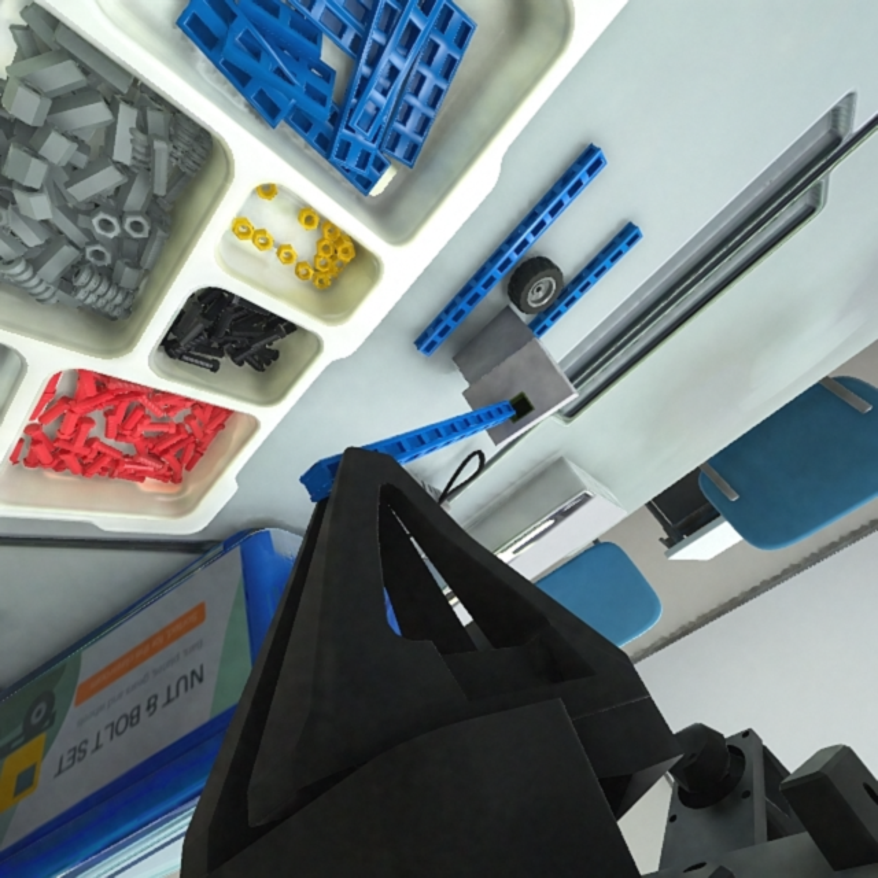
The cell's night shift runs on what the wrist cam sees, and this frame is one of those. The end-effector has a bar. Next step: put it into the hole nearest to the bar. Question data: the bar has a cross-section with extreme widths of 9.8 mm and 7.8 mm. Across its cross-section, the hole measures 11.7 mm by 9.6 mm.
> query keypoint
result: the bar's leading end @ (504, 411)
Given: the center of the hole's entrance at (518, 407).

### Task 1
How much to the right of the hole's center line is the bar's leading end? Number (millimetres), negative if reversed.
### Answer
-6

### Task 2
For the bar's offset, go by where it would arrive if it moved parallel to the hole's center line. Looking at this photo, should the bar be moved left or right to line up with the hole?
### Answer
It should be moved right.

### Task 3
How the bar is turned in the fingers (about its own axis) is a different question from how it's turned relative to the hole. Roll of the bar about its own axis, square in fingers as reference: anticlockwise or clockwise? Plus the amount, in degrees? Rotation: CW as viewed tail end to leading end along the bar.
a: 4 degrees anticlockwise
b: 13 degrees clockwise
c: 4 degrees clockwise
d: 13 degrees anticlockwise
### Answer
b

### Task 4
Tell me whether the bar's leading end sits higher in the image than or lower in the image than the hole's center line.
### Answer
Lower

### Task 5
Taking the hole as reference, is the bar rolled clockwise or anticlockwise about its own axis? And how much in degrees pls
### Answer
Clockwise, 1 degree

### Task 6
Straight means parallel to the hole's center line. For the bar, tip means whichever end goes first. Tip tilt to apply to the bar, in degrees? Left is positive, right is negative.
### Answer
+7°

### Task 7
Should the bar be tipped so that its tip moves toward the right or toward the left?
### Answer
Its tip should move toward the left.

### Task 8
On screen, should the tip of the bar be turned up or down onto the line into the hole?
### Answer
down

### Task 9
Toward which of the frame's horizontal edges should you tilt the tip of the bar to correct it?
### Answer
Toward the bottom edge
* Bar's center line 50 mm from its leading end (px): (458, 428)
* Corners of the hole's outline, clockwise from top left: (503, 406), (522, 393), (533, 408), (513, 421)
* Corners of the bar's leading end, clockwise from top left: (492, 410), (507, 399), (516, 412), (501, 423)
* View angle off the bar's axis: 23 degrees

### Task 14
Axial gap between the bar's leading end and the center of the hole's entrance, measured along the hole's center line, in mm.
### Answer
Unclear when looking along the axis: probably 0 to 19 mm. A look from the side would help.
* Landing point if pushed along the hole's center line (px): (506, 411)
